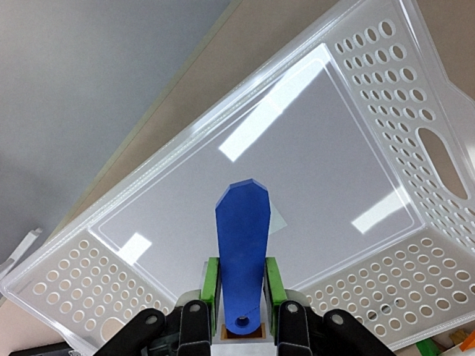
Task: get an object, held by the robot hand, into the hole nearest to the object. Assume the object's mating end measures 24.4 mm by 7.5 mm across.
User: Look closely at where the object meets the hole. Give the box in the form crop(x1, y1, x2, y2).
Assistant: crop(180, 216, 320, 356)
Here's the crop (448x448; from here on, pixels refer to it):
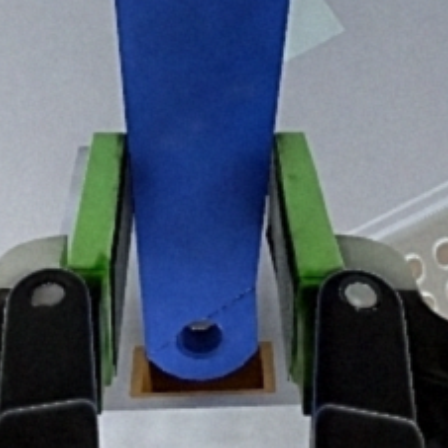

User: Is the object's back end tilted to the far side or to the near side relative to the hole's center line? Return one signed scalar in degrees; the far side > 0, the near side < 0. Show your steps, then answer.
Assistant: If it were straight, the object would be seen about 35° from end-on
It's seen about 38° from end-on
Its back end leans 38 - 35 = 3° to the far side, so its leading end points to the near side
Final answer: 3

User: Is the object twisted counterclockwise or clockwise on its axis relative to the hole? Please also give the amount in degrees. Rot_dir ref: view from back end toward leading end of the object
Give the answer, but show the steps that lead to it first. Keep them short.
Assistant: Across its leading end, its midline runs from x=176, y=366 to x=225, y=364
Matched to the hole, that would run from x=176, y=364 to x=225, y=365
So it's rolled about 4° counterclockwise
Final answer: counterclockwise, 4°

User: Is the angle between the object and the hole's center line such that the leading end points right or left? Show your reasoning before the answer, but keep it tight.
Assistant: Leading end at x=200, y=365
50 mm back along its center line: x=200, y=182
If it were straight, that would be at x=179, y=195
The difference has a component of 22.6 px right
At about 5.02 px/mm, that's 22.6 / 5.02 = 4.5 mm
Its back end leans asin(4.5 / 50) = 5° that way, so its leading end points left
Final answer: left

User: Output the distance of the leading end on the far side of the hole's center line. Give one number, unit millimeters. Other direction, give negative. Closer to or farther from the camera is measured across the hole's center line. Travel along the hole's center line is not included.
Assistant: -0.3

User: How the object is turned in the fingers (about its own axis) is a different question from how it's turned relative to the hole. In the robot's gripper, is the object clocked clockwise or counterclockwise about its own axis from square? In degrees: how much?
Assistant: counterclockwise, 2°
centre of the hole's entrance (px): x=202, y=368
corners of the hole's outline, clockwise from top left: x=144, y=349, x=261, y=345, x=264, y=389, x=141, y=393
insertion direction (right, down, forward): [0.09, 0.92, 0.38]
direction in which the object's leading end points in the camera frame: [0.01, 0.95, 0.32]
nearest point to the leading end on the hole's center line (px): x=202, y=363
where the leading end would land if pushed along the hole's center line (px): x=201, y=370
